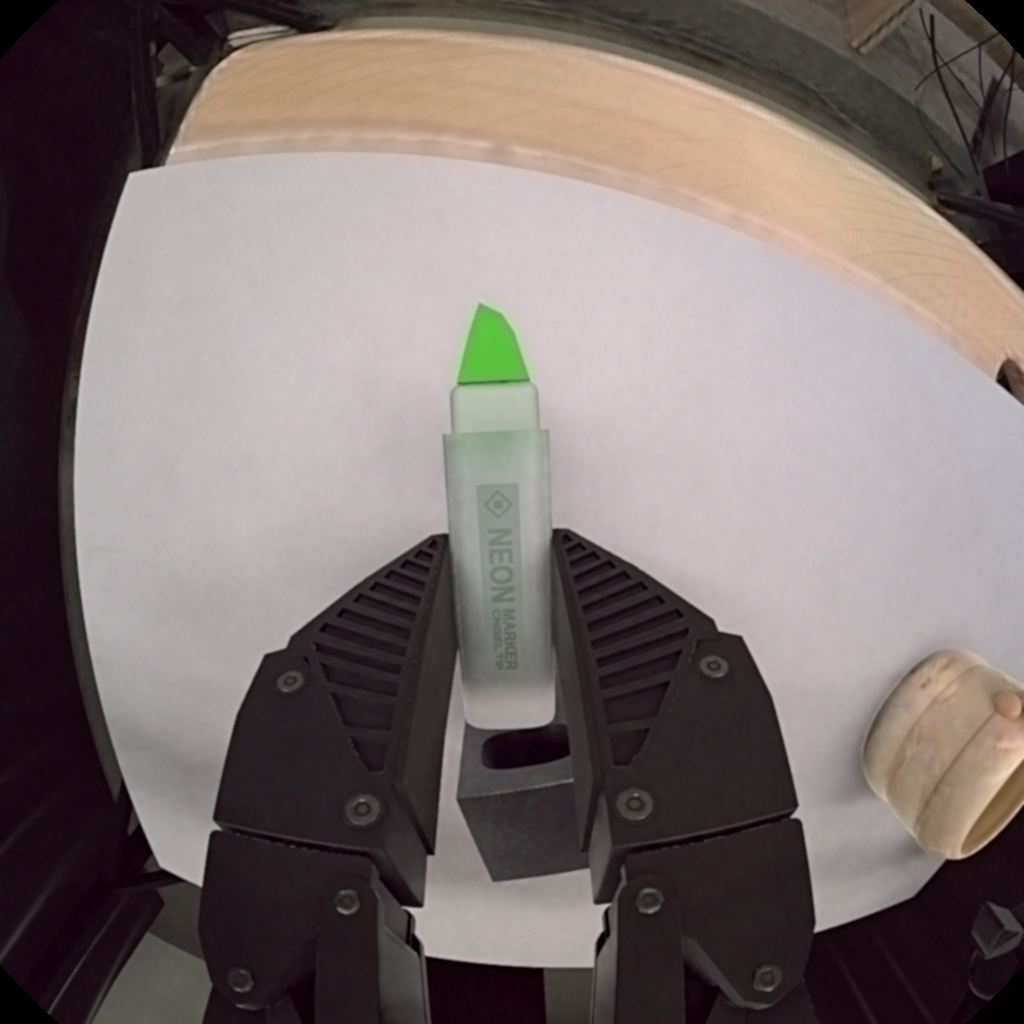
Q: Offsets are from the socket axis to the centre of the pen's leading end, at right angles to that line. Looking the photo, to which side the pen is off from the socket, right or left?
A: Left
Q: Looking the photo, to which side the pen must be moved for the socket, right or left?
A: Right
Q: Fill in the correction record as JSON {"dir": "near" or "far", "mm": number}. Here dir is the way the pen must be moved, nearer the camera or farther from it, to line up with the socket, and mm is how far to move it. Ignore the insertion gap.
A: {"dir": "near", "mm": 6.1}
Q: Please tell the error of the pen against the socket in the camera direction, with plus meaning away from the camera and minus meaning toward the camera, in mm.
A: +6.1 mm
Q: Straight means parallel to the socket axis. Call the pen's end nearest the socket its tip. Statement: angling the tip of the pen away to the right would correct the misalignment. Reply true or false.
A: true
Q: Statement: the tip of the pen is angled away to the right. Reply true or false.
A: false
